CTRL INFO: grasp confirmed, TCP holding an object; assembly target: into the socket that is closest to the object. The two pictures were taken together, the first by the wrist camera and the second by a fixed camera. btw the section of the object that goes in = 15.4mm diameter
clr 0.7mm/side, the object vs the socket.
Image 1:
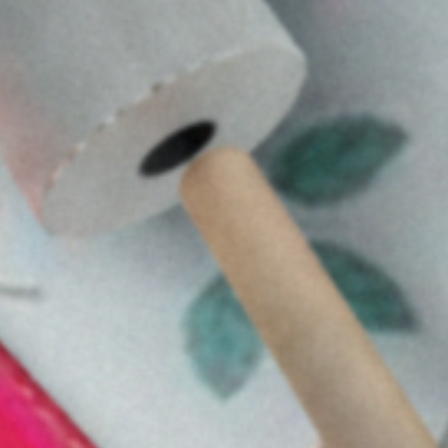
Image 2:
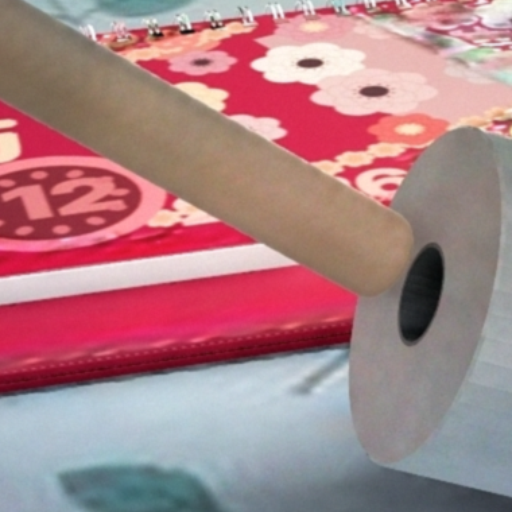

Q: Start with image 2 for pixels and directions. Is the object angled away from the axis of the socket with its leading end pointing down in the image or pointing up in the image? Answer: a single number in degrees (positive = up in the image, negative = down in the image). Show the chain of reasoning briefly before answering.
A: Leading end at (397, 265)
50 mm back along its center line: (155, 130)
If it were straight, that would be at (119, 191)
The difference has a component of 67.4 px up in the image
At about 6.21 px/mm, that's 67.4 / 6.21 = 10.9 mm
Its rear end leans asin(10.9 / 50) = 13° that way, so its leading end points down in the image
=> -13
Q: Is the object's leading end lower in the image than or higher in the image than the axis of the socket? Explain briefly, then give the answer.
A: Leading end at (397, 265), socket at (421, 294)
Gap along the axis ≈ 7.9 mm
Pushed straight in, it lands at (439, 276)
Its miss has a component of 21.7 px up in the image
Scale that way ≈ 5.85 px/mm
Offset = 21.7 / 5.85 = 3.7 mm
=> Higher
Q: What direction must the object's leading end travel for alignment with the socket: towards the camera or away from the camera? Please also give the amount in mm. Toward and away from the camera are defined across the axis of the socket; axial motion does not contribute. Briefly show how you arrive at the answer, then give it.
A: Image 2: leading end at (397, 265), socket at (421, 294)
Image 1: leading end at (206, 163), socket at (178, 149)
Let g be the gap along the axis, d the offset away from image 2's camera, and s the offset downward in image 2
s ≈ -3.7 mm
In image 2 it looks 5.0 mm out along the axis: 0.93 g + 0.37 d = 5.0
In image 1 it looks 3.0 mm across the axis (right is positive): -0.83 d + 0.56 s = 3.0
Solving: g = 7.8 mm, d = -6.1 mm
=> 6.1 mm away
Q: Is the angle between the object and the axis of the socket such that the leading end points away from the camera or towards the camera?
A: Away
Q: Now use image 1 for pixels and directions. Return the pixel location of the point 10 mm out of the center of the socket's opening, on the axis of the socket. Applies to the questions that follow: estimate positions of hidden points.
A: (204, 190)
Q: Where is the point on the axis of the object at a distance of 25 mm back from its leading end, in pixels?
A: (270, 265)
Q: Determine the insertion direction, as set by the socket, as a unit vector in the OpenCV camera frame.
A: [-0.53, -0.81, 0.25]
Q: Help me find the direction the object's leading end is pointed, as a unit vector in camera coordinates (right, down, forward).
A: [-0.47, -0.74, 0.48]
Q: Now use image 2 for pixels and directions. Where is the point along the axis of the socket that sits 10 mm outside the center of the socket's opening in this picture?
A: (368, 280)
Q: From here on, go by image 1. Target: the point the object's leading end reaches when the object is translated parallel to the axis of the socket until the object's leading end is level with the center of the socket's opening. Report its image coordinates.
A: (185, 130)
